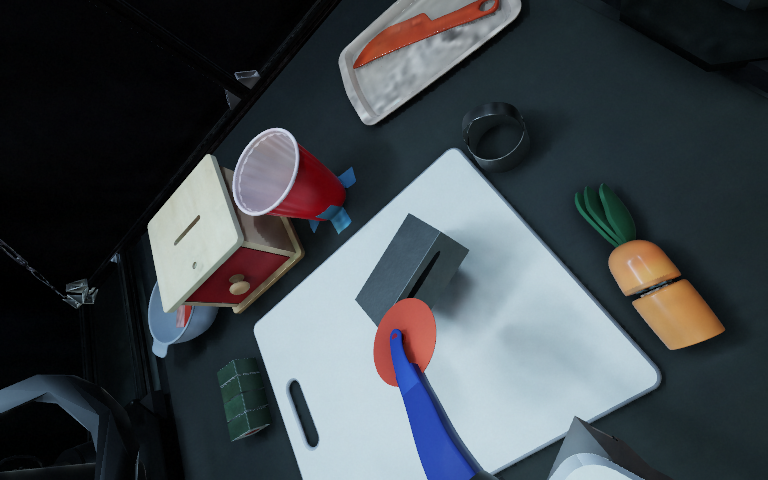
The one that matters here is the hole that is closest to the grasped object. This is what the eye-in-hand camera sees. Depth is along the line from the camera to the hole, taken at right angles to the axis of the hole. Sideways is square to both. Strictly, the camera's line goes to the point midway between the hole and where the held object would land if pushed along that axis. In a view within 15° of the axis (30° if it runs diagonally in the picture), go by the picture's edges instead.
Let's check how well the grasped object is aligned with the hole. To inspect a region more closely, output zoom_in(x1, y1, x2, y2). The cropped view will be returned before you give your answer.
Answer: zoom_in(200, 150, 530, 480)
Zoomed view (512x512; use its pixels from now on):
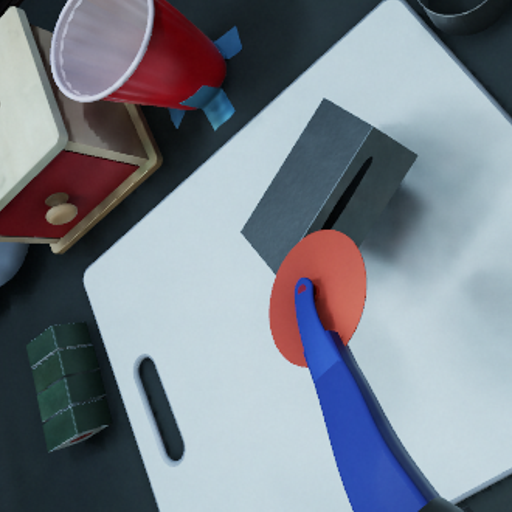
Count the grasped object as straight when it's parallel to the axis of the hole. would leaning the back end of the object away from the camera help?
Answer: yes
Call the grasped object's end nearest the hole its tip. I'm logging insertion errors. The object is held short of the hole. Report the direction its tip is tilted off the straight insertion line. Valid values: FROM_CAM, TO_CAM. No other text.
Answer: FROM_CAM
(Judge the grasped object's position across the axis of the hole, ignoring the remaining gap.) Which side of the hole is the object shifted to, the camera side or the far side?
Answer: The camera side, 8.5 mm.
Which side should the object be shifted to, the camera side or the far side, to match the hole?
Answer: The far side, 8.5 mm.
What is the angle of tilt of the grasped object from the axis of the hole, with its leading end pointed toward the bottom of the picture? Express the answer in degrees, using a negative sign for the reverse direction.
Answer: -11
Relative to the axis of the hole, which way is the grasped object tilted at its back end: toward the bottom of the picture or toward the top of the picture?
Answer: Down
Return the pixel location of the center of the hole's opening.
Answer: (339, 207)
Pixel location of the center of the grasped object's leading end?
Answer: (291, 250)
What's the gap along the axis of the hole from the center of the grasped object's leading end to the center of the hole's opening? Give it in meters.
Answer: 0.0035 m
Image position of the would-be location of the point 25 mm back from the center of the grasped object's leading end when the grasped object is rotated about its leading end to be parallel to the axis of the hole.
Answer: (318, 280)
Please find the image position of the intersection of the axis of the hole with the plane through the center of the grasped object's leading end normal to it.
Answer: (343, 210)
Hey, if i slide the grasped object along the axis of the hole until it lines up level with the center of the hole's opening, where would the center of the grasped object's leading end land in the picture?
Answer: (287, 246)
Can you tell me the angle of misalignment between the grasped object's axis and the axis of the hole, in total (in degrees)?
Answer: 11
